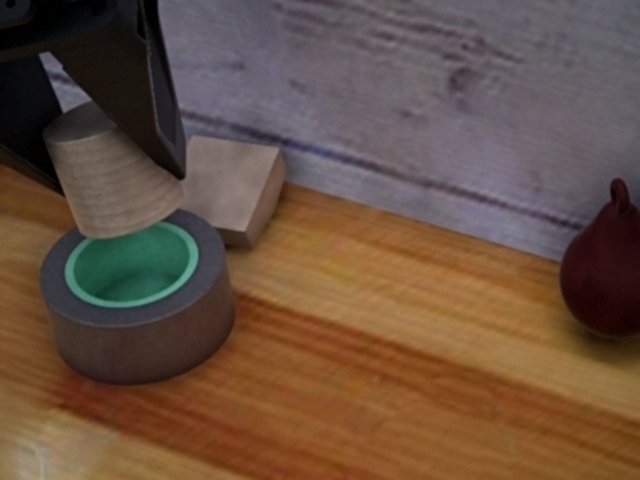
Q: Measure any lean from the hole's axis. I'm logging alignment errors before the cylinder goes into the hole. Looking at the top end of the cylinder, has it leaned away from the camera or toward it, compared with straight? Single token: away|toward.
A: away

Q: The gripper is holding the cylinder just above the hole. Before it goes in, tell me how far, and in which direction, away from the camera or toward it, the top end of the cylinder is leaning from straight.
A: 16.5 degrees, away from the camera

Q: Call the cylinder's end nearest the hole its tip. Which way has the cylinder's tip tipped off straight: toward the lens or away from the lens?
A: Toward the lens, by 16.5°.

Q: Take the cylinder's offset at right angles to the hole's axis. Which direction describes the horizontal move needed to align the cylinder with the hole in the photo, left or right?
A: Left

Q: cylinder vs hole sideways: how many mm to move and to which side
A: 3.4 mm, left

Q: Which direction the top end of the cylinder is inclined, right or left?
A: It is inclined to the left.

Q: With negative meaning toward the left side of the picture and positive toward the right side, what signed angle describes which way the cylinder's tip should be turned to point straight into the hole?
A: -8.0°

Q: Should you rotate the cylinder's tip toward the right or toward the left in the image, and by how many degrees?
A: Toward the left, 8.0°
